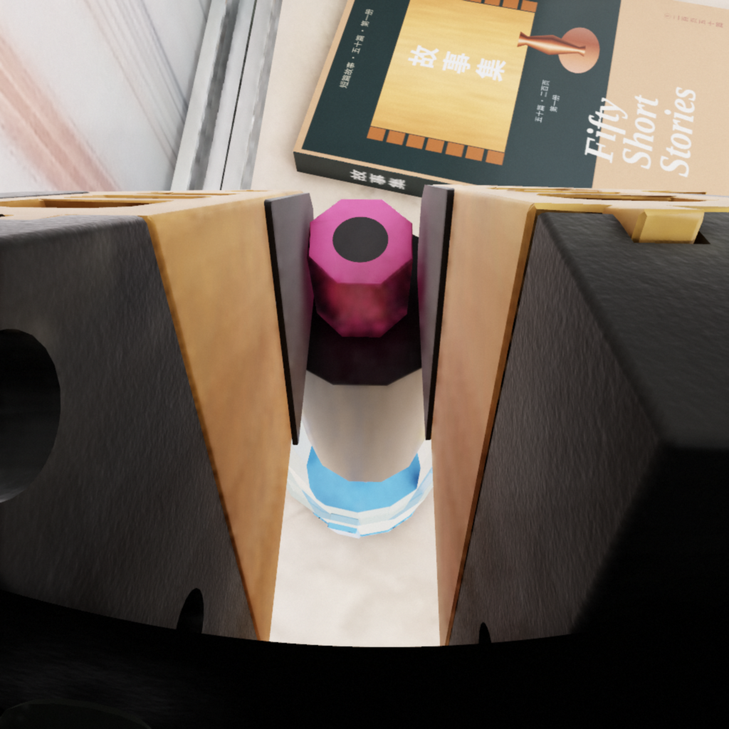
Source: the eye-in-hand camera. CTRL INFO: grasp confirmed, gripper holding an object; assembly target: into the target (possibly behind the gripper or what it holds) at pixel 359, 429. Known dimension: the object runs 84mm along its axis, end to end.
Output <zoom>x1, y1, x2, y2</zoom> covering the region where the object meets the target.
<zoom>150, 230, 540, 620</zoom>
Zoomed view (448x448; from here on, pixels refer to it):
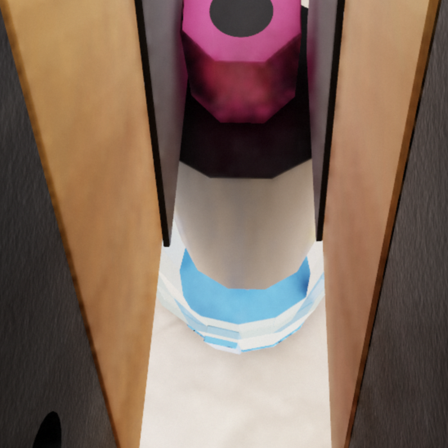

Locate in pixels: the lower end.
x=248, y=223

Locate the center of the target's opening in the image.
x=240, y=228

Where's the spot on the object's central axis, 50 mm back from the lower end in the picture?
x=245, y=132

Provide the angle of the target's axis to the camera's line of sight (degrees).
12.4 deg

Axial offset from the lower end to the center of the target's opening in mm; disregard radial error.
Can't tell exactly when looking along the axis: about 0 to 13 mm. A side view would help.

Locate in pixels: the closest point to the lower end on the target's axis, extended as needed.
x=239, y=225

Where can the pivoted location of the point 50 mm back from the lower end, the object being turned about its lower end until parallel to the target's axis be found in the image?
x=244, y=158

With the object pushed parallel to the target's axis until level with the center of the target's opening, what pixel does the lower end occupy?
x=248, y=226

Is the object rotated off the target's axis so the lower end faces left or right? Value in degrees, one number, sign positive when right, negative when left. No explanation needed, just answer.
-0.2

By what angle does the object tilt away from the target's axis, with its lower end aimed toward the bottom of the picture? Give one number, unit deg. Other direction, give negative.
5.6

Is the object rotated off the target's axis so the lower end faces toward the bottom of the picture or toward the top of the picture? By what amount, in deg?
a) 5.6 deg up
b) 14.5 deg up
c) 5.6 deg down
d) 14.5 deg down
c

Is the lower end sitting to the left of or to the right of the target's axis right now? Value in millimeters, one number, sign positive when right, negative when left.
2.0
